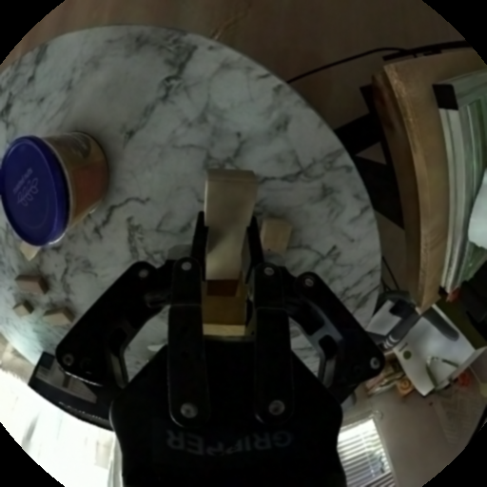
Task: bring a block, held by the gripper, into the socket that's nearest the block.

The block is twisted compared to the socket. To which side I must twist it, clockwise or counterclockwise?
Clockwise

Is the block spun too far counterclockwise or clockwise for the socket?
Counterclockwise

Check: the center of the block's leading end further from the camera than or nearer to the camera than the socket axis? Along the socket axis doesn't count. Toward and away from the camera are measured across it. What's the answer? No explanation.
further

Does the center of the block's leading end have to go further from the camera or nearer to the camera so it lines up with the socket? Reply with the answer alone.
nearer

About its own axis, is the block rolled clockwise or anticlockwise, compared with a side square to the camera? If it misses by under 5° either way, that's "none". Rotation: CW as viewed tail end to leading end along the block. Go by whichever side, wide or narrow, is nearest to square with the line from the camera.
anticlockwise

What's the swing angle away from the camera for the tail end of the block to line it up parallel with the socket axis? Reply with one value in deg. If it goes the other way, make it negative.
-3

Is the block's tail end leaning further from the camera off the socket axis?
yes

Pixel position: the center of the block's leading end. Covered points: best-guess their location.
(220, 271)

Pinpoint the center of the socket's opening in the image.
(223, 287)

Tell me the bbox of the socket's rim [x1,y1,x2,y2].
[206, 278, 240, 297]

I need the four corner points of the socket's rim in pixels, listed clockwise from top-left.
(207, 278), (239, 279), (240, 297), (206, 295)

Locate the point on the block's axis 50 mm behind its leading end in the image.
(226, 215)

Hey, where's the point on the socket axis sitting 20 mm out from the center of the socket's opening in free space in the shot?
(225, 272)

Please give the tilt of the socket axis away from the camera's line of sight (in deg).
32°

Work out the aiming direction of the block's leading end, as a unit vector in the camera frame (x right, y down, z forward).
[-0.15, 0.72, 0.68]

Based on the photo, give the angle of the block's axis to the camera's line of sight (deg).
39°

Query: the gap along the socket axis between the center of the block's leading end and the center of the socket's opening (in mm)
14.8 mm

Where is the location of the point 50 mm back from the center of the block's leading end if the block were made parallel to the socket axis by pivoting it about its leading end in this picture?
(227, 218)

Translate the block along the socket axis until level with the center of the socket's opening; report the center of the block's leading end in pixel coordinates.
(218, 282)
